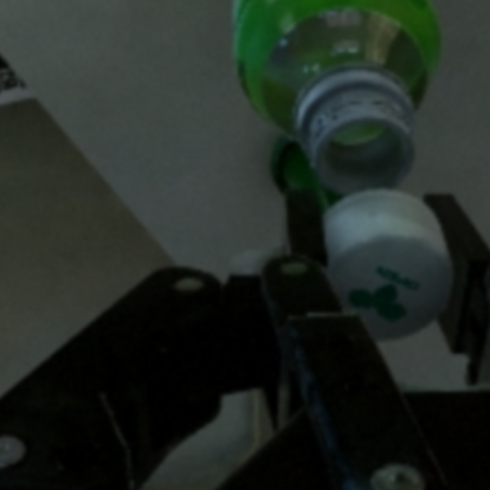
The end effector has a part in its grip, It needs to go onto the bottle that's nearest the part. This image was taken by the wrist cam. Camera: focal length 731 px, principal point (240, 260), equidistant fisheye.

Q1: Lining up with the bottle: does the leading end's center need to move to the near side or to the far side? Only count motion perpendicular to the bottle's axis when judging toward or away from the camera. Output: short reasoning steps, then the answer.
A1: Leading end at (375, 243), bottle at (364, 159)
Gap along the axis ≈ 26.1 mm
Pushed straight on, it lands at (360, 172)
Its miss has a component of 11.7 px to the far side
Scale that way ≈ 3.18 px/mm
Offset = 11.7 / 3.18 = 3.7 mm
Answer: Near side

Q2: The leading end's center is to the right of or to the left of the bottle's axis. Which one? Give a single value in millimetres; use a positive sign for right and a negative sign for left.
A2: -1.7

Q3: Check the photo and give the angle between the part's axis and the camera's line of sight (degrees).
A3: 37 degrees

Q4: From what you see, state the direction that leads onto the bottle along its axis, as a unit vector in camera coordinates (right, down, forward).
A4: [0.00, -0.70, 0.72]

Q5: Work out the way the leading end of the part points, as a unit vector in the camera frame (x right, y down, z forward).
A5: [0.01, -0.61, 0.79]

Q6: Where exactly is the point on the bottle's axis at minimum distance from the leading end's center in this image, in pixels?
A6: (380, 229)

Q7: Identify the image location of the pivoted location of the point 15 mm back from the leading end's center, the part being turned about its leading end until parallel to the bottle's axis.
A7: (385, 292)
